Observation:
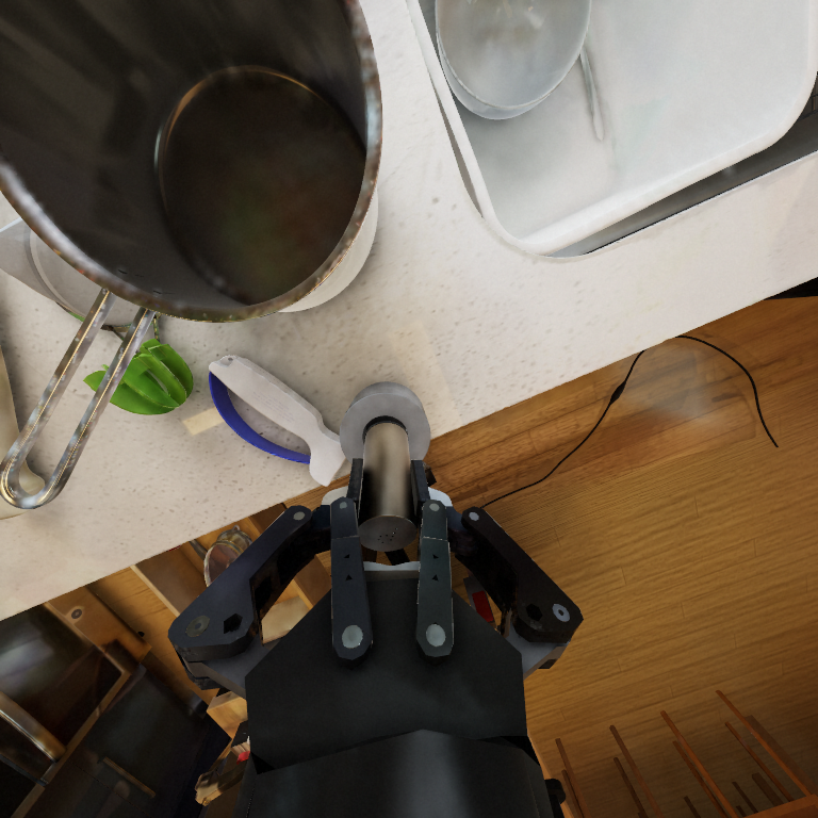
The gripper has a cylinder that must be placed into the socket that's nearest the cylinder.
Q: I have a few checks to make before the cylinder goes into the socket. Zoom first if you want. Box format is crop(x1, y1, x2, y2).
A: crop(230, 350, 450, 570)
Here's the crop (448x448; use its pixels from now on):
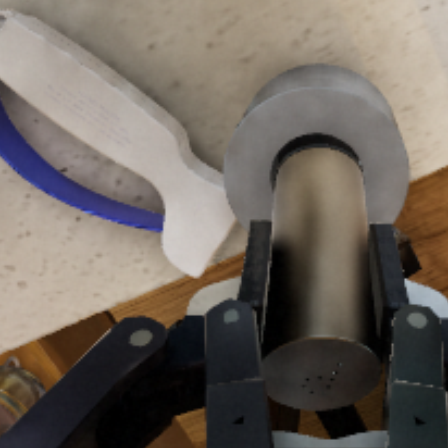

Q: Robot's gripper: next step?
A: Swing the cylinder's rear end 3° to the left and 17° toward the viewer, pivoting on its leading end. Shift the cylinder 4.0 mm away from the viewer. Then slide it straight in.

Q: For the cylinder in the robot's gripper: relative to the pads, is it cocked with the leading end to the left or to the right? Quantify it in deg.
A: 0°
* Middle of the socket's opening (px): (317, 178)
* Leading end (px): (319, 179)
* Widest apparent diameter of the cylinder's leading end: 88 px
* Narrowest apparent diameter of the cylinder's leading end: 68 px
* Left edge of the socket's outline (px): (269, 174)
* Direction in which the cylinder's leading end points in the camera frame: [-0.07, -0.55, 0.83]
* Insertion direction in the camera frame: [-0.05, -0.28, 0.96]
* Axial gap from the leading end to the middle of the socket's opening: 11.1 mm
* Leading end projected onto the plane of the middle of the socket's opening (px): (320, 168)
